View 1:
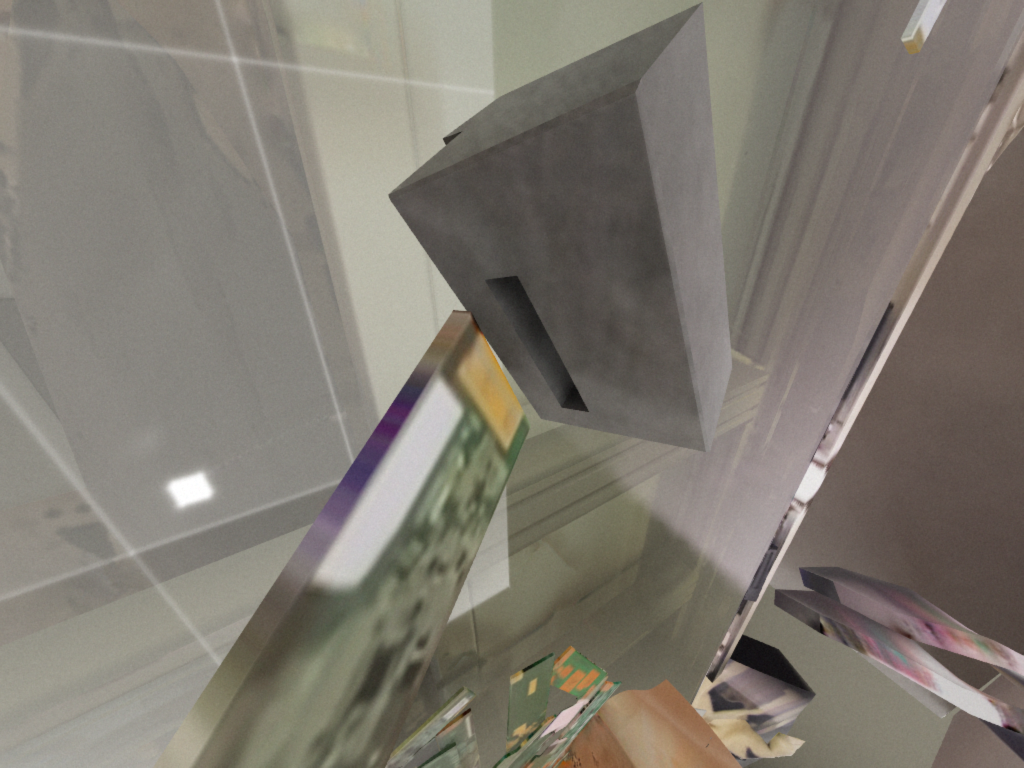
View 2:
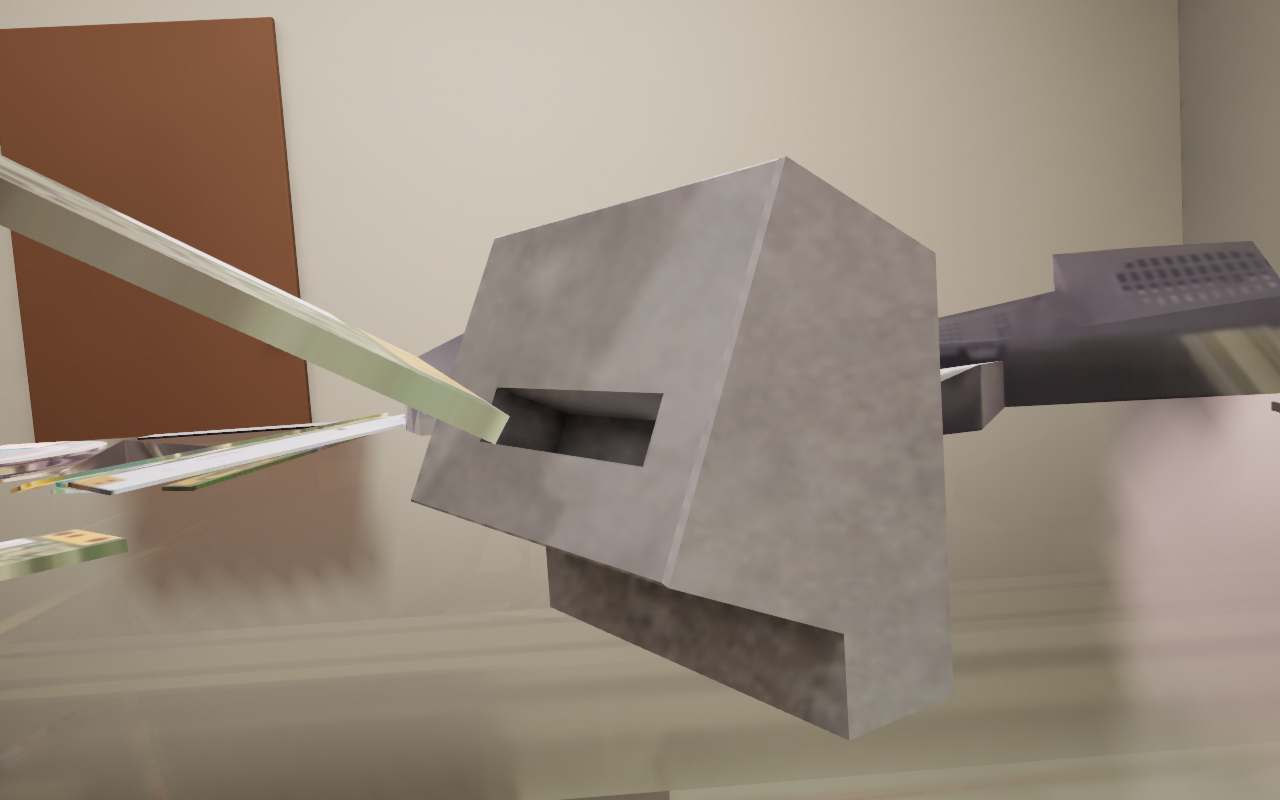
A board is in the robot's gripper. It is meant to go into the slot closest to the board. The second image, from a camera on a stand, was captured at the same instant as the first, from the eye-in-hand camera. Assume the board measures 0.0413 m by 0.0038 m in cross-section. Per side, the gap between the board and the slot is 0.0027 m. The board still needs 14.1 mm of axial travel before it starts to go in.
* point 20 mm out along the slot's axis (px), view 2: (429, 374)
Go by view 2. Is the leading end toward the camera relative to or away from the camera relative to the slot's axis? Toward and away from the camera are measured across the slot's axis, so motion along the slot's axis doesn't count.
away
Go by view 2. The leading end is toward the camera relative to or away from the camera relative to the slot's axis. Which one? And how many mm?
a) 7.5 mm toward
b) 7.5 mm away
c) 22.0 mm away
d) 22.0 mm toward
b
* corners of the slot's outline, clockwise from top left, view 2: (496, 387), (663, 393), (642, 466), (479, 441)
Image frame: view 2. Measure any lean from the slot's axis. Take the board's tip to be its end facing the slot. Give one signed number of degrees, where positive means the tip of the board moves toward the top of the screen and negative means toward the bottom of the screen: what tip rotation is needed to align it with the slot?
5
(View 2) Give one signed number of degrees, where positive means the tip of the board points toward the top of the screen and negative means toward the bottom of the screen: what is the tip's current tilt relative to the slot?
-5
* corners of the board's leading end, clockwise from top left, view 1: (455, 306), (473, 307), (531, 426), (518, 422)
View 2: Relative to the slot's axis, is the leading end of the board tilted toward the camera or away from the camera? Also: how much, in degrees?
away, 2°
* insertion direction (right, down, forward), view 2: [0.78, 0.31, 0.54]
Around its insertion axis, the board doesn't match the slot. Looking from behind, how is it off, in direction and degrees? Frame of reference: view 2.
Clockwise by 12°
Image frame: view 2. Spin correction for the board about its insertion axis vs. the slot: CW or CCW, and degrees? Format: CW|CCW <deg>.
CCW 12
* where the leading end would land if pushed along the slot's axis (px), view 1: (529, 332)
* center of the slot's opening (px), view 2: (558, 420)
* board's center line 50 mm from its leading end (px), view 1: (370, 634)
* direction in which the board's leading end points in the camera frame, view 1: [0.38, -0.80, 0.47]
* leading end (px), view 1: (500, 377)
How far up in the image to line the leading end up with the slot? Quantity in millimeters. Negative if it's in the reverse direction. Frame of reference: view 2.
1.4
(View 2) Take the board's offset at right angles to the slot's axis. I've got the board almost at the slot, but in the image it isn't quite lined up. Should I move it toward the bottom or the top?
top
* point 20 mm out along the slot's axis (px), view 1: (505, 419)
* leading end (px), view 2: (446, 391)
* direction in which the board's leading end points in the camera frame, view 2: [0.73, 0.39, 0.55]
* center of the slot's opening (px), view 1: (543, 354)
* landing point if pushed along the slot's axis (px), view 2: (532, 421)
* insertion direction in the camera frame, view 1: [0.47, -0.77, 0.44]
